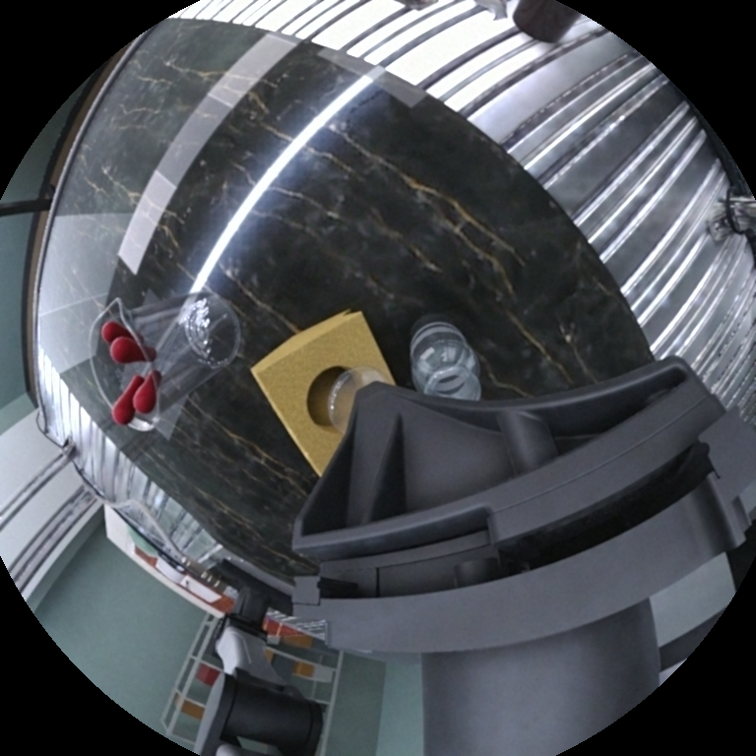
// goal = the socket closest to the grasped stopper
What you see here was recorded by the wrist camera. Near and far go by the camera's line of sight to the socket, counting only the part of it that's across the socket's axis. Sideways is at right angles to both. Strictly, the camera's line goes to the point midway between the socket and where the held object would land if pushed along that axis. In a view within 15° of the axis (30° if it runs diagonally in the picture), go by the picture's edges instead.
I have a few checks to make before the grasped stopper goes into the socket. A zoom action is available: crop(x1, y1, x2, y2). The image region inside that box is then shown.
crop(280, 350, 420, 490)
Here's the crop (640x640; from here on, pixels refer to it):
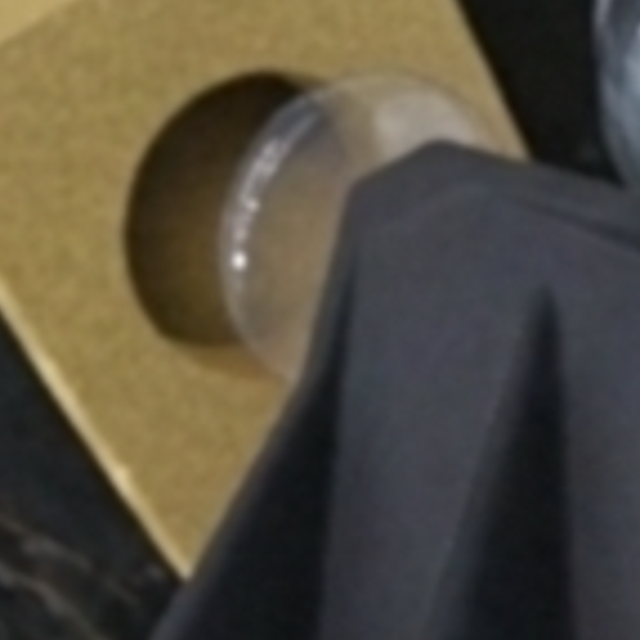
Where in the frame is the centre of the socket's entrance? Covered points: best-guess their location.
(273, 227)
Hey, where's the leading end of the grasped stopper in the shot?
(362, 236)
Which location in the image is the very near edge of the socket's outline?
(134, 172)
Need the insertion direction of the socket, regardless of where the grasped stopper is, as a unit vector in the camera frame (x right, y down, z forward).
[-0.50, -0.09, 0.86]
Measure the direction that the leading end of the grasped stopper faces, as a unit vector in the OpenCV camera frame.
[-0.59, -0.11, 0.80]
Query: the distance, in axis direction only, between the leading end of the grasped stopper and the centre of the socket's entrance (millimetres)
19.9 mm
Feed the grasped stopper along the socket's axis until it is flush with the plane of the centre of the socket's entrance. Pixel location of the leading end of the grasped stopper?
(293, 210)
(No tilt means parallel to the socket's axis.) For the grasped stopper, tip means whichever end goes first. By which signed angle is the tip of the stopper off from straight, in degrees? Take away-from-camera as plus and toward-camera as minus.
-6°
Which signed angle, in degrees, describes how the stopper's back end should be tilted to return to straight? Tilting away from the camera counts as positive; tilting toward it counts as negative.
-6°
